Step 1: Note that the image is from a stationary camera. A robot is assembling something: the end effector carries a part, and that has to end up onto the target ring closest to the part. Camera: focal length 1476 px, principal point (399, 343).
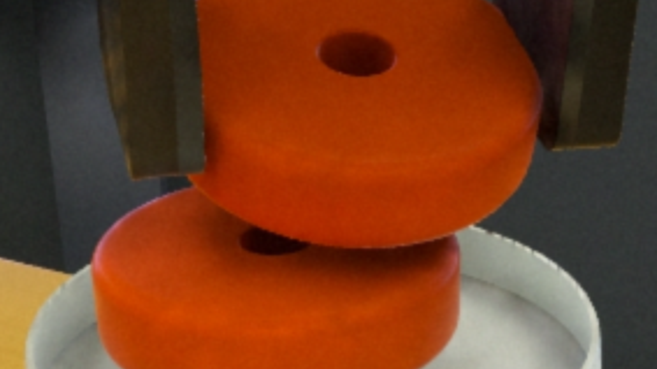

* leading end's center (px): (349, 133)
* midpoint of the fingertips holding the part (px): (354, 132)
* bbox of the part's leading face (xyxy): [164, 30, 528, 255]
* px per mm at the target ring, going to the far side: 4.0
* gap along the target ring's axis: 9.0 mm
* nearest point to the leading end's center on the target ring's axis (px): (272, 154)
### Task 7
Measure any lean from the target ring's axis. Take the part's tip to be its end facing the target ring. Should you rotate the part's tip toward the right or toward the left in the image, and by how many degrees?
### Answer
Toward the right, 5°
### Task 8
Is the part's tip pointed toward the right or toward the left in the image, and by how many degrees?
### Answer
Toward the left, 5°
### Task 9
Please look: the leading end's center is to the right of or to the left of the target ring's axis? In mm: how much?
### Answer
right, 7.7 mm
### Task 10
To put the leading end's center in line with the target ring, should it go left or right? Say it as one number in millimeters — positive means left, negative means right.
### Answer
7.7
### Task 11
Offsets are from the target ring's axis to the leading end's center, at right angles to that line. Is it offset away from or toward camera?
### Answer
Away
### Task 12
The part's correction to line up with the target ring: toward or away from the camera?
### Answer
Toward
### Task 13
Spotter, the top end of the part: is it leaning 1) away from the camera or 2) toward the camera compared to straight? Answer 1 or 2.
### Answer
2
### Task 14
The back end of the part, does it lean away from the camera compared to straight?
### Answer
No
